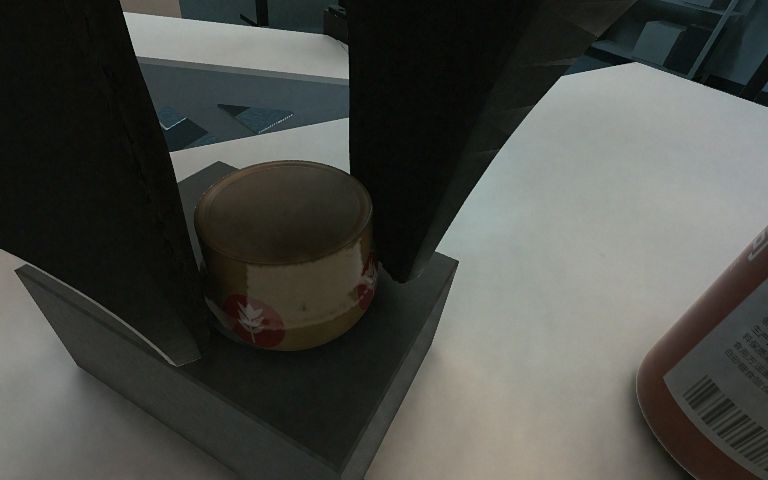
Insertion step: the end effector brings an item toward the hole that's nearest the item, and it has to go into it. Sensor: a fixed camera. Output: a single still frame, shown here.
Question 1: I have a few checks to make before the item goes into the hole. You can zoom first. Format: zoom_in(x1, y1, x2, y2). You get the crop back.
zoom_in(80, 100, 450, 470)
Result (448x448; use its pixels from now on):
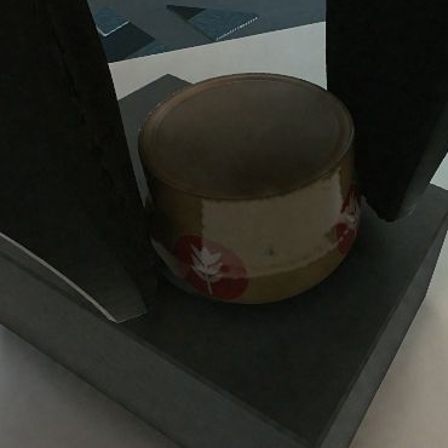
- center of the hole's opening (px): (252, 213)
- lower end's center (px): (260, 220)
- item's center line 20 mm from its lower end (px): (250, 132)
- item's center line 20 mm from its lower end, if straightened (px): (257, 131)
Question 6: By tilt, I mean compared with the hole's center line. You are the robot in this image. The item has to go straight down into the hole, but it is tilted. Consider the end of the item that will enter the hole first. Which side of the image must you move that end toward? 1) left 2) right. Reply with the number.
1
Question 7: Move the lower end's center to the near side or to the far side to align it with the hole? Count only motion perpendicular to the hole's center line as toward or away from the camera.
far side
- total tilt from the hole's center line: 3 degrees
